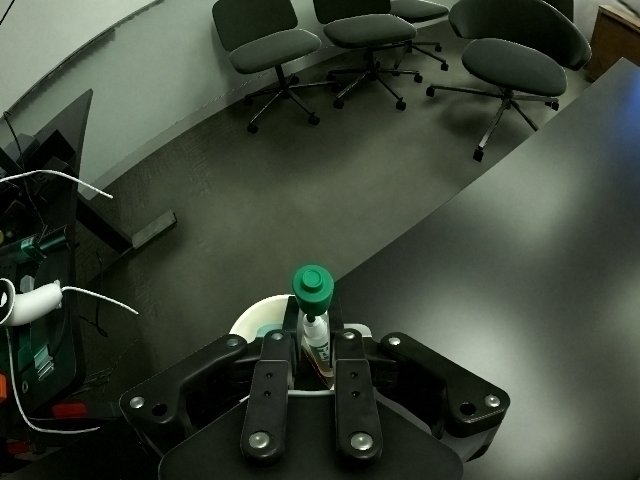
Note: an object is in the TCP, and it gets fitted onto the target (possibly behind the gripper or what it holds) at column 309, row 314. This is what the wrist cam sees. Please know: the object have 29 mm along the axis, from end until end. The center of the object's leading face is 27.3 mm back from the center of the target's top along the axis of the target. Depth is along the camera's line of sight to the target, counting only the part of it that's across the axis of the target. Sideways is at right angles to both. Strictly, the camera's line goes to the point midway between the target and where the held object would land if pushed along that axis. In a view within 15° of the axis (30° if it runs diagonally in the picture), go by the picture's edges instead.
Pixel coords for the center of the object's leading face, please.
(313, 301)
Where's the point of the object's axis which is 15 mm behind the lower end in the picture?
(312, 289)
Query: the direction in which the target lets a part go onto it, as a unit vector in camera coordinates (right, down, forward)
[0.18, 0.54, 0.83]
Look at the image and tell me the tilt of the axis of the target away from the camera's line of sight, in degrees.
23
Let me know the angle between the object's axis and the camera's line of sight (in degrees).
22
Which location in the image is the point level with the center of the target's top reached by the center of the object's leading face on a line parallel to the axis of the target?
(322, 318)
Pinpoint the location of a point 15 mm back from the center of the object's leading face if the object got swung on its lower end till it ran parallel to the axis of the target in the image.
(307, 290)
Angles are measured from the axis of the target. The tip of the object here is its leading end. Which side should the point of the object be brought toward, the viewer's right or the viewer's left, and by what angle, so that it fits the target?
The viewer's right, 9°
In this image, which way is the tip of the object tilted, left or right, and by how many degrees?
Left, 9 degrees
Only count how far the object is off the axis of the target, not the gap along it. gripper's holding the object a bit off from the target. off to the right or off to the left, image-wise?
to the right
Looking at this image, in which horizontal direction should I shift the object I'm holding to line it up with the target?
To the left.
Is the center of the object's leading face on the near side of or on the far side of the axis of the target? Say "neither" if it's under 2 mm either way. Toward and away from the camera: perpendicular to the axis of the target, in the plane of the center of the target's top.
near side
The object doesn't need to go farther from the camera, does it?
Yes, it does.
